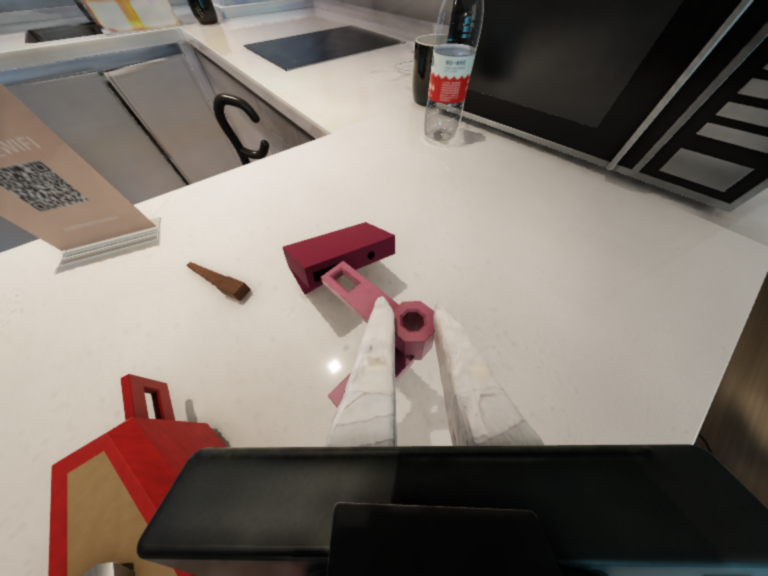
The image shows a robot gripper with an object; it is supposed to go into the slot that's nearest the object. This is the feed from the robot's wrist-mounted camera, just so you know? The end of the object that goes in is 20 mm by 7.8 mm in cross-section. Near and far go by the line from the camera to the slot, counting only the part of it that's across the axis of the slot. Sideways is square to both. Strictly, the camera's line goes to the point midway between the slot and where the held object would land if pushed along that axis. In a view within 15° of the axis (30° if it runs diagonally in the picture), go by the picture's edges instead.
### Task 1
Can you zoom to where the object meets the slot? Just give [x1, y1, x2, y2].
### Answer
[280, 160, 440, 320]
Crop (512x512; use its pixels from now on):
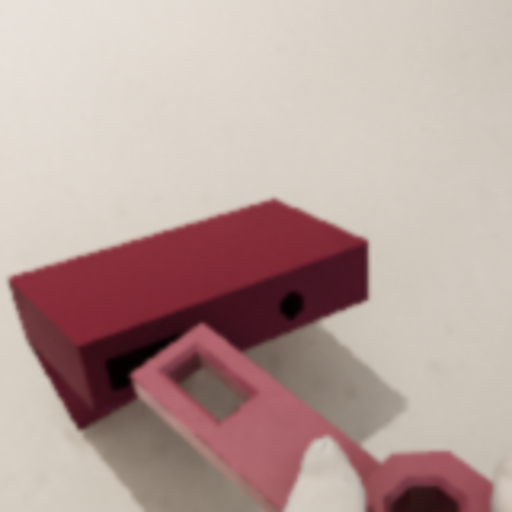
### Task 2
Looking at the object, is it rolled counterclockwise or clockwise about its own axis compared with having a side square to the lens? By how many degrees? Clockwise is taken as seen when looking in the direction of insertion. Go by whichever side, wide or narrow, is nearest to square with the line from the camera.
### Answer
19° clockwise
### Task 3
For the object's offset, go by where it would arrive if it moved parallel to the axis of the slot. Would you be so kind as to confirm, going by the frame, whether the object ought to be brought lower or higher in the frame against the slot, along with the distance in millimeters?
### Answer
Lower, 3.6 mm
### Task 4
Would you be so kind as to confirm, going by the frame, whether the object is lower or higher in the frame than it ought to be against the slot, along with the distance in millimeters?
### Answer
Higher, 3.6 mm
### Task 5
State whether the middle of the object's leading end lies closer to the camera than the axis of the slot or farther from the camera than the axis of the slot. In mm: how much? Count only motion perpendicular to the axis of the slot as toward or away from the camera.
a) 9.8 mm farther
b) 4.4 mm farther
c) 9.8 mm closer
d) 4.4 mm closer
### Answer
c
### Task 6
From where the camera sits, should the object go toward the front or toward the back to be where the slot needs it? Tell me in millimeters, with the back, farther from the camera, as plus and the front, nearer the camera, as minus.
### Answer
+9.8 mm
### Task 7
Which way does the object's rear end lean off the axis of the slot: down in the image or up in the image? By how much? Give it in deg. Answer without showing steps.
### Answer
0°
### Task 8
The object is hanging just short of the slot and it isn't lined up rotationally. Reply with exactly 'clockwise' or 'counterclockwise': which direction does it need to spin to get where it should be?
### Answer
clockwise
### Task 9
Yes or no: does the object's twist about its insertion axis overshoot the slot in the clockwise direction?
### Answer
No
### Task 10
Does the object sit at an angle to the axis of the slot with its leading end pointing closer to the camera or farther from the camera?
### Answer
Closer
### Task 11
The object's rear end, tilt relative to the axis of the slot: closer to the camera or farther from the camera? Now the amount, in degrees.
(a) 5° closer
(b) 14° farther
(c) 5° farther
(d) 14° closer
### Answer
b
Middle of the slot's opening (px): (148, 361)
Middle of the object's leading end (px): (170, 358)
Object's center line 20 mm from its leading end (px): (229, 408)
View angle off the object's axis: 51°
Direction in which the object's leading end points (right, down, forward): [-0.71, -0.55, 0.45]
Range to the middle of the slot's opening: 18.6 cm
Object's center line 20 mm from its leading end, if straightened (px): (218, 398)
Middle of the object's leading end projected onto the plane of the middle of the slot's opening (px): (132, 327)
